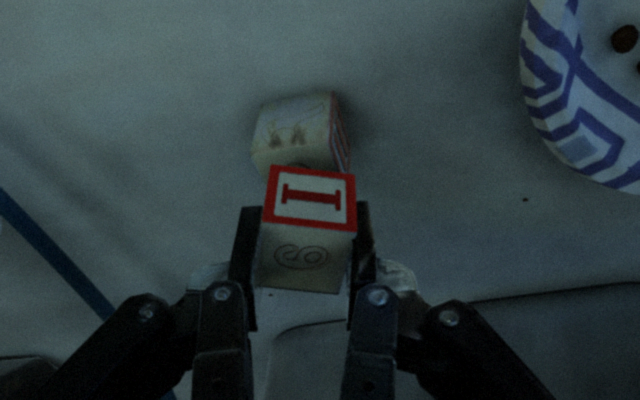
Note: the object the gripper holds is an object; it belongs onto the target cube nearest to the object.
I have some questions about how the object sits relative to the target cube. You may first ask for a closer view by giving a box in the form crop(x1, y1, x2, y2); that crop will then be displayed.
crop(190, 100, 390, 300)
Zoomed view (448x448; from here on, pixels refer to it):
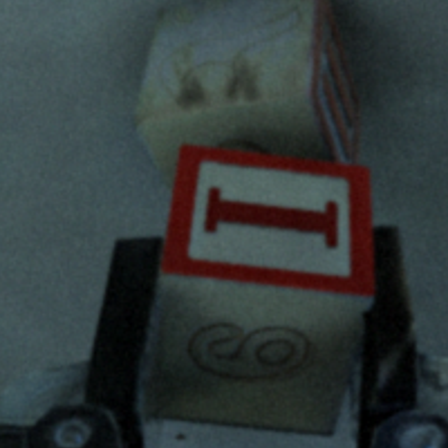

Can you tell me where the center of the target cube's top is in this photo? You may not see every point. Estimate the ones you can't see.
(248, 175)

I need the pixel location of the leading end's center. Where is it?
(261, 228)

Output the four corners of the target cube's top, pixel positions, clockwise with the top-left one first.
(132, 121), (312, 91), (357, 225), (192, 248)

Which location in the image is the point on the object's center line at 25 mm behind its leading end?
(256, 339)

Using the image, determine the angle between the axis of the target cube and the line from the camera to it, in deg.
44°

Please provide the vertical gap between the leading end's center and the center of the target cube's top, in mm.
11.0 mm

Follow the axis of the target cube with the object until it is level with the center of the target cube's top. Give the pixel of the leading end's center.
(266, 181)

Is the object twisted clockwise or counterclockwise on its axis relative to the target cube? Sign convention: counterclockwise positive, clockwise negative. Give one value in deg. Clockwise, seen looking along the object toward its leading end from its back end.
-25

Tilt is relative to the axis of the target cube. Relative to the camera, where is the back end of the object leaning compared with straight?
Toward the camera

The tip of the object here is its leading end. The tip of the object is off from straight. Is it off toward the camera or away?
away

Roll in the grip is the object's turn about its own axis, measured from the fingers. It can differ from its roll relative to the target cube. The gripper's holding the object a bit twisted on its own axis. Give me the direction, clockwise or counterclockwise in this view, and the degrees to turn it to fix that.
Counterclockwise, 9°

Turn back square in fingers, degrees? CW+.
-9°

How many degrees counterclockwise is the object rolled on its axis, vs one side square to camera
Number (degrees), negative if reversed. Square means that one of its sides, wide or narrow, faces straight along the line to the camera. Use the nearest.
-7

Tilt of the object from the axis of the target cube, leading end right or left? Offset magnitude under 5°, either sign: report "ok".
ok

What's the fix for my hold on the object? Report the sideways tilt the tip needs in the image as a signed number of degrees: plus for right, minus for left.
3°

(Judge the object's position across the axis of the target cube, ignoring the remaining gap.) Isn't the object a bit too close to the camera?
No

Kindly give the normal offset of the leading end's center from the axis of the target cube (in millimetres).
3.3 mm
